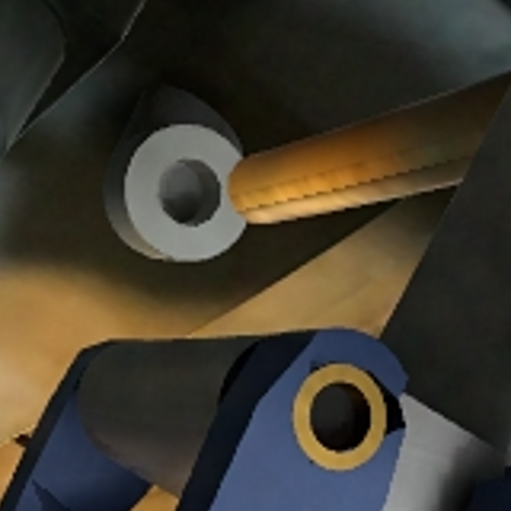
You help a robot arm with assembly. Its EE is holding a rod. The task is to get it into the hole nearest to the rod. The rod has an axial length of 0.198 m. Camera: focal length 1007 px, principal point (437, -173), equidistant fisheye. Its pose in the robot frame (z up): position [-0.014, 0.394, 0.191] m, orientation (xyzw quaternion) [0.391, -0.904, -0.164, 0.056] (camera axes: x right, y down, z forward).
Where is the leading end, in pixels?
(258, 189)
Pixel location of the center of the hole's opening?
(190, 192)
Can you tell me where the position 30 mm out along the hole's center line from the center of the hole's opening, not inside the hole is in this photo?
(251, 187)
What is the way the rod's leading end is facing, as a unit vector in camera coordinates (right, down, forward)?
[-0.62, 0.41, 0.67]
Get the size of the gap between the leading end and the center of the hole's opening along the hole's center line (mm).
33.2 mm
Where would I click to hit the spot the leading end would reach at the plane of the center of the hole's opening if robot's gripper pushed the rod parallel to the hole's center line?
(190, 194)
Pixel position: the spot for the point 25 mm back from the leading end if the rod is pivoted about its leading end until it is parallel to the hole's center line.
(326, 183)
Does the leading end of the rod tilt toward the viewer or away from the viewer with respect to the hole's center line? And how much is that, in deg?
Toward, 4°
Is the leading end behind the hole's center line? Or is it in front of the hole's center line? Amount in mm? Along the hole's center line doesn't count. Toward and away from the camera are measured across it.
In front, 0.1 mm
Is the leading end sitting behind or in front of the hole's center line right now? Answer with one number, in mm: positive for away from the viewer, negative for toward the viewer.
-0.1
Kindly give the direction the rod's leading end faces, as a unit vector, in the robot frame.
[0.00, 0.88, -0.47]
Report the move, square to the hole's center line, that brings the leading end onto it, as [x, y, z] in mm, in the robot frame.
[0.3, -0.3, -0.4]
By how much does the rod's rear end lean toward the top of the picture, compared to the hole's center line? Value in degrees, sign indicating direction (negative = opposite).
4
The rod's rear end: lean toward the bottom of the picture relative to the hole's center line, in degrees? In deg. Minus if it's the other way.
-4
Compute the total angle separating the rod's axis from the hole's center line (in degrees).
6°
